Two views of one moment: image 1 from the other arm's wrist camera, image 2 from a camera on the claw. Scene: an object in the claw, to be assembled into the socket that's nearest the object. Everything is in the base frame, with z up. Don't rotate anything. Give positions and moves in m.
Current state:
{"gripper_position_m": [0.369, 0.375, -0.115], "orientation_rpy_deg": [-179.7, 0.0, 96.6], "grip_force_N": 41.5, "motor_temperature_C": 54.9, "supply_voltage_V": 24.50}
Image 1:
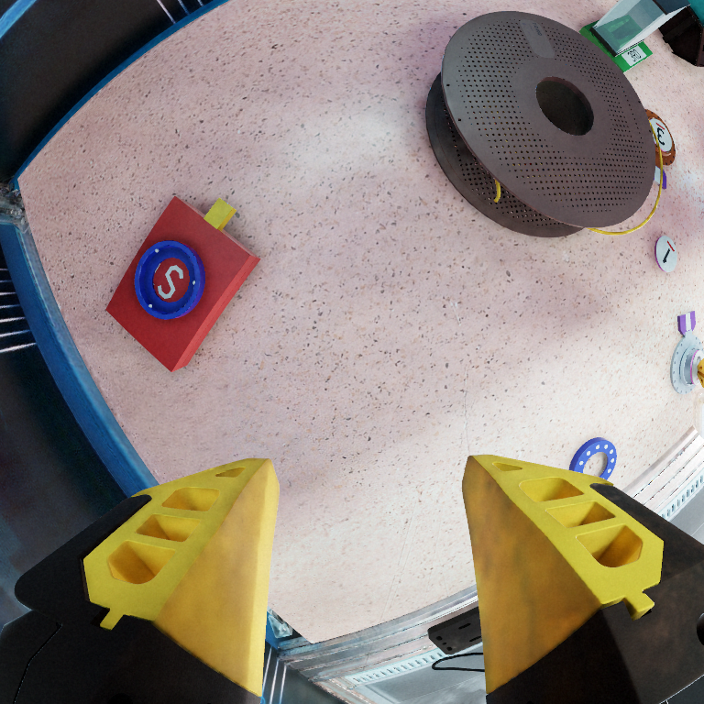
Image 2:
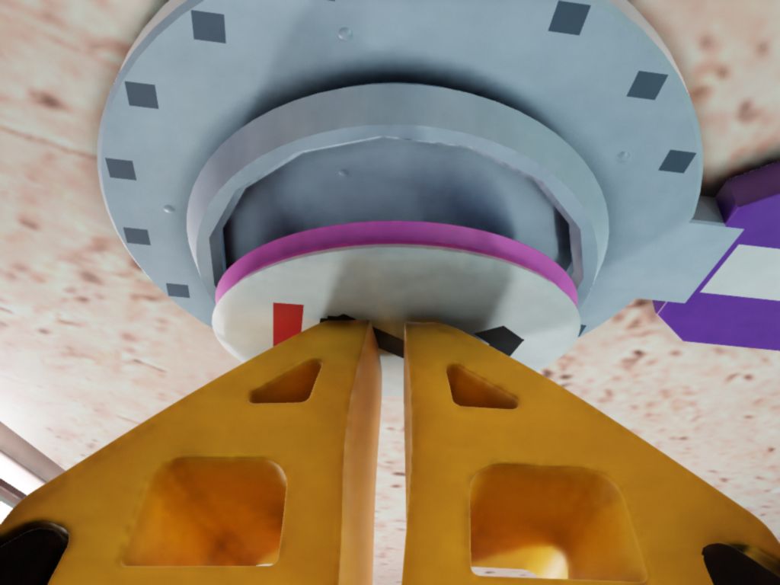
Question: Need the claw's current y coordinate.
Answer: 0.375 m
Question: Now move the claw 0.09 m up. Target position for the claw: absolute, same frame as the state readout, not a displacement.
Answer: [0.369, 0.375, -0.025]
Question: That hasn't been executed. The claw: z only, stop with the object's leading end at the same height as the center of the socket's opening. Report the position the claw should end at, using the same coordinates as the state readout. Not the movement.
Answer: [0.369, 0.375, -0.120]
